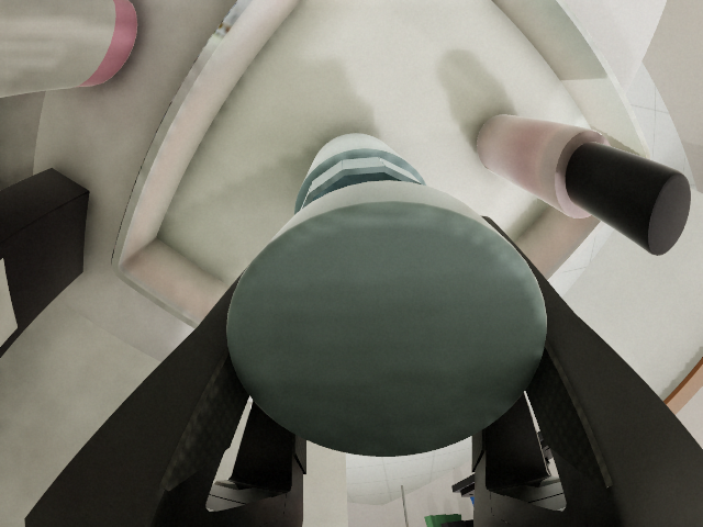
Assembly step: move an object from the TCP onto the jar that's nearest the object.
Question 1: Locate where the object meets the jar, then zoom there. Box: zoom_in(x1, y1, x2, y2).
zoom_in(190, 90, 540, 440)
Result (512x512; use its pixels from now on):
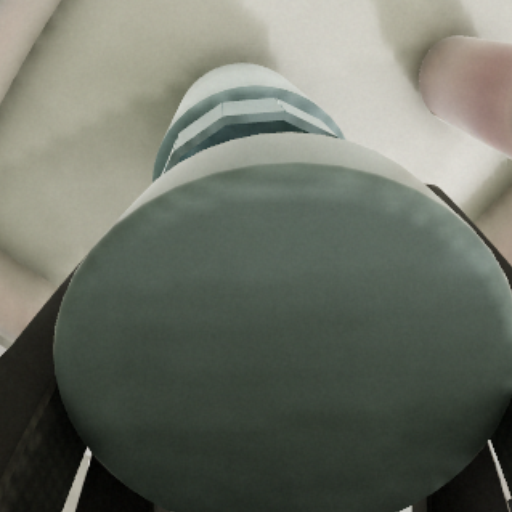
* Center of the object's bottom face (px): (286, 318)
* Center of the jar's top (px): (261, 219)
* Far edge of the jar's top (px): (280, 306)
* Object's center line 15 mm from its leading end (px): (288, 412)
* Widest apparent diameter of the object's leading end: 357 px
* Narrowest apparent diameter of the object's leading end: 311 px
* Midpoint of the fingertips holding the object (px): (283, 215)
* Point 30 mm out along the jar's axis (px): (285, 337)
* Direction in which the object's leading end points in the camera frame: [0.08, -0.41, 0.91]
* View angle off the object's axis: 33°
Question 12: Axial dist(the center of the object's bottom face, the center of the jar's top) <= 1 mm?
No
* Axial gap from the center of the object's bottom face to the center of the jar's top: 26.6 mm
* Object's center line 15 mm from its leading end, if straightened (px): (307, 421)
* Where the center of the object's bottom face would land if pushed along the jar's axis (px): (264, 220)
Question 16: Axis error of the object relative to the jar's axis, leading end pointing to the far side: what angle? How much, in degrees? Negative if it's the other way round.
+6
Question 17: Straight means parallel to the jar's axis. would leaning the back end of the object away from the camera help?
yes
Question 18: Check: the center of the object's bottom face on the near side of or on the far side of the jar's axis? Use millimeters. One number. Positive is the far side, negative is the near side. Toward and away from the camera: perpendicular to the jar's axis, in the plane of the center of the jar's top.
+0.3
